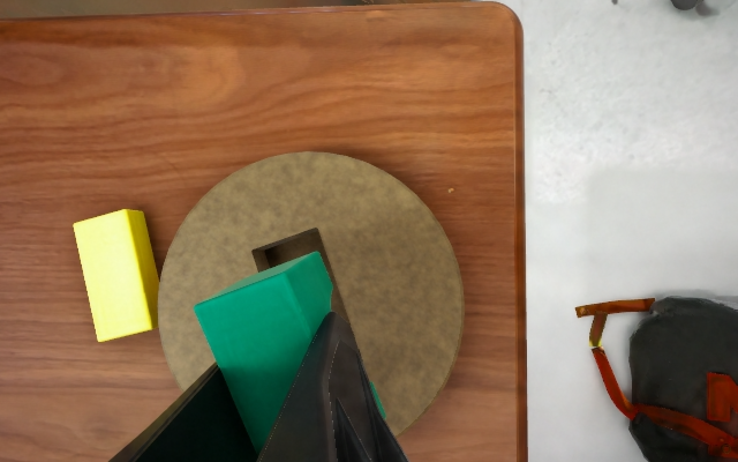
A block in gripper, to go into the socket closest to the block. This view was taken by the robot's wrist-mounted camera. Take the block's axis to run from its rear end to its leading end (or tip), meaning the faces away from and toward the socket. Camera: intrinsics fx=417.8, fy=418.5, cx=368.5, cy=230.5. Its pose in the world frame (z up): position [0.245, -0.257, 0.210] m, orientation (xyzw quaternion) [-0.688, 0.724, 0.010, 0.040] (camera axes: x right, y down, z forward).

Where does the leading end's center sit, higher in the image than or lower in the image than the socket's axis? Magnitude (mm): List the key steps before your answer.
Leading end at (314, 347), socket at (306, 306)
Gap along the axis ≈ 40.9 mm
Pushed straight in, it lands at (333, 324)
Its miss has a component of 18.2 px toward the bottom of the picture
Scale that way ≈ 2.33 px/mm
Offset = 18.2 / 2.33 = 7.8 mm
=> 7.8 mm lower
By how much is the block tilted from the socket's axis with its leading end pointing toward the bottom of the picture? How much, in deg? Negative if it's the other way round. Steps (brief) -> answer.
Leading end at (314, 347)
20 mm back along its center line: (293, 376)
If it were straight, that would be at (300, 363)
The difference has a component of 13.4 px toward the bottom of the picture
At about 3.53 px/mm, that's 13.4 / 3.53 = 3.8 mm
Its rear end leans asin(3.8 / 20) = 11° that way, so its leading end points toward the top of the picture
=> -11
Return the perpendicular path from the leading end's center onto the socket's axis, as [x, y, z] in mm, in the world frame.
[8.4, 11.5, 0.0]
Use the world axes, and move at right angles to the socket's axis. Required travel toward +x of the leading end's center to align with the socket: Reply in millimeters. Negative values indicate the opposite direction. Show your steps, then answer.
Move to the right ≈ -11.9 mm, along [-0.05, -1.00, 0.00]
Move toward the bottom of the picture ≈ -7.8 mm, along [-1.00, 0.05, 0.00]
x: -11.9 × -0.05 + -7.8 × -1.0 = 8.4 mm
=> 8.4
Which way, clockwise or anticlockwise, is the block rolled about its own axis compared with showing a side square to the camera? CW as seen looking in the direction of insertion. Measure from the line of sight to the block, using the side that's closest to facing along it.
Clockwise
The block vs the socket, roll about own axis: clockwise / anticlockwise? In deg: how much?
1 degree anticlockwise
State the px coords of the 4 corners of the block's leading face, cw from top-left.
(242, 278), (319, 249), (387, 416), (310, 437)
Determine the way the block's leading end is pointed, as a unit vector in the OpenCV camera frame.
[0.18, -0.15, 0.97]
